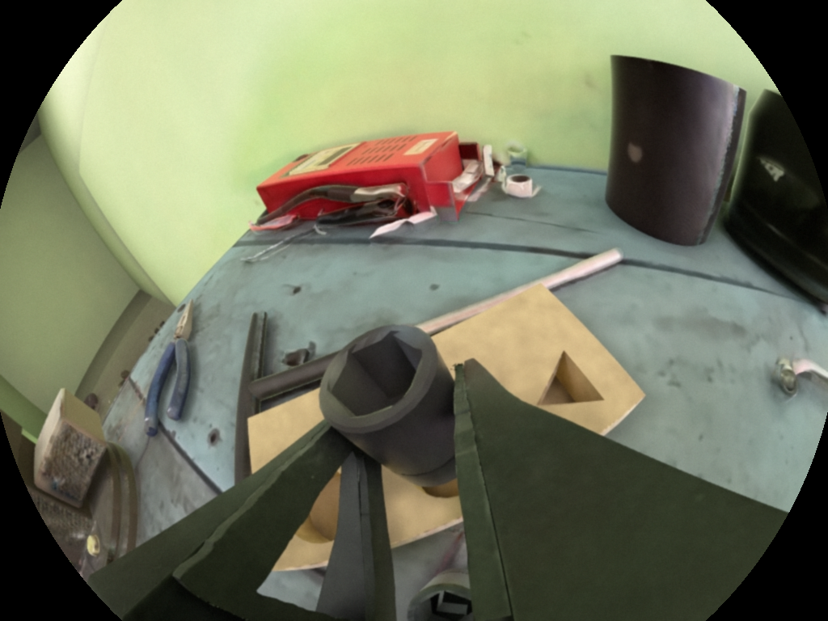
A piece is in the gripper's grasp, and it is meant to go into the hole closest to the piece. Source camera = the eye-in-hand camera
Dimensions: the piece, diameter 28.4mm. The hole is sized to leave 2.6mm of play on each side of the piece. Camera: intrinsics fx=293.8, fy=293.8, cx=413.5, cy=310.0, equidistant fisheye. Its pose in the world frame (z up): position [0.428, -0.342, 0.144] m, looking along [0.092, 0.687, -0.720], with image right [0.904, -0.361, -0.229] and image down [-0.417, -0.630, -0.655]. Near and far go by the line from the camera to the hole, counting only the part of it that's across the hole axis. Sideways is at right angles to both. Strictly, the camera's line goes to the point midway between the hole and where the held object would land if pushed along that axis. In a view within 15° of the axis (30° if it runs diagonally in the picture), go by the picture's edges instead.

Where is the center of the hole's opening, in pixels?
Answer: [445, 454]
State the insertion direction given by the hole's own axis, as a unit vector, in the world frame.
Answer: [0.00, 0.00, -1.00]
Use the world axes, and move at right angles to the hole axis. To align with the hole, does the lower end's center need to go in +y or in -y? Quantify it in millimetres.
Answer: +y, 1 mm
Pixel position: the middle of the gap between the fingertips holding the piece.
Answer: [412, 400]
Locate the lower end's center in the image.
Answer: [433, 443]
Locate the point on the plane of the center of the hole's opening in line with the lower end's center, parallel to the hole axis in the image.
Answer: [444, 459]
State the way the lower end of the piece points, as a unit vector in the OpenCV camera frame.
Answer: [0.39, 0.72, 0.58]
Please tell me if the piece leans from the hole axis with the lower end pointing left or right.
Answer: right
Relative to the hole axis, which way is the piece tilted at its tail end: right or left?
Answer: left
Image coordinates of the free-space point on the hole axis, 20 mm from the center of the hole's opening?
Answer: [437, 439]
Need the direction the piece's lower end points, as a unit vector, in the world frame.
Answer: [0.10, -0.20, -0.98]
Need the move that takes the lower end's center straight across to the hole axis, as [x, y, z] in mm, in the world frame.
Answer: [1.4, 1.5, 0.0]
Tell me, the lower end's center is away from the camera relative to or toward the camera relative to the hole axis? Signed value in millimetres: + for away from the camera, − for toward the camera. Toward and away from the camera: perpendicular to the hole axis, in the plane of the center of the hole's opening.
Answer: -1
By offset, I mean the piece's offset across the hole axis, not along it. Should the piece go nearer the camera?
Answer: No
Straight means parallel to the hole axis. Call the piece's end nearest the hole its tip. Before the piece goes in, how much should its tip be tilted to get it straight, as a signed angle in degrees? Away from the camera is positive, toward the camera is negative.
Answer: +12°
